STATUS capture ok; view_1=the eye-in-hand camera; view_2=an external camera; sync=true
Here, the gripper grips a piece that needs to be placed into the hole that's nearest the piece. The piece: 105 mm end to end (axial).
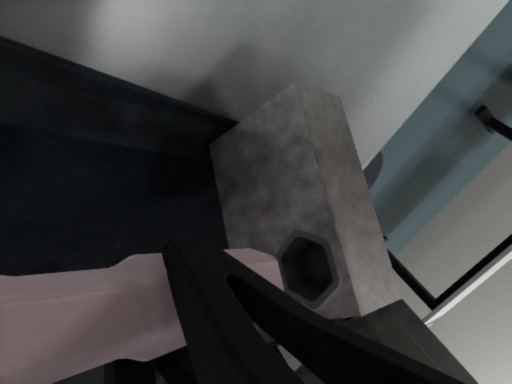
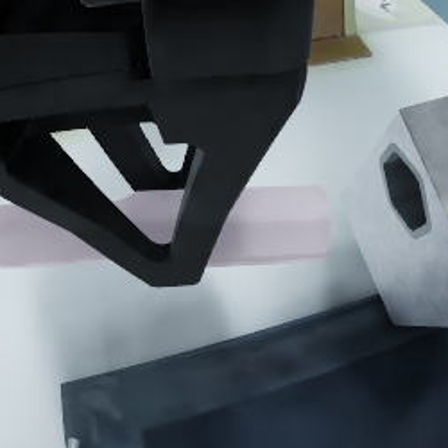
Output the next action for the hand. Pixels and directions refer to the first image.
Tilt the piece's back end 18 deg farther from the camera, pivoting on its leading end. Then guide it straight in.
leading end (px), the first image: (256, 280)
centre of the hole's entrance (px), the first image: (305, 268)
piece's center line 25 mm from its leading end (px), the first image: (215, 289)
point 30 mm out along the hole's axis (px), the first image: (249, 280)
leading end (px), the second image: (325, 223)
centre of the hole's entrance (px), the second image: (403, 192)
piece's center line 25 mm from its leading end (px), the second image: (237, 227)
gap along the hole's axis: 26.4 mm
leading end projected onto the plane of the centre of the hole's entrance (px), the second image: (404, 193)
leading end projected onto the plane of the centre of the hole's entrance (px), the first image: (304, 269)
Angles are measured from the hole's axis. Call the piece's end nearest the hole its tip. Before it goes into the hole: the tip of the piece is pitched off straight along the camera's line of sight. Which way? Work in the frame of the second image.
Toward the lens
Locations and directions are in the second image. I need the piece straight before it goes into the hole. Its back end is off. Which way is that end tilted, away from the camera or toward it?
Away from the camera.
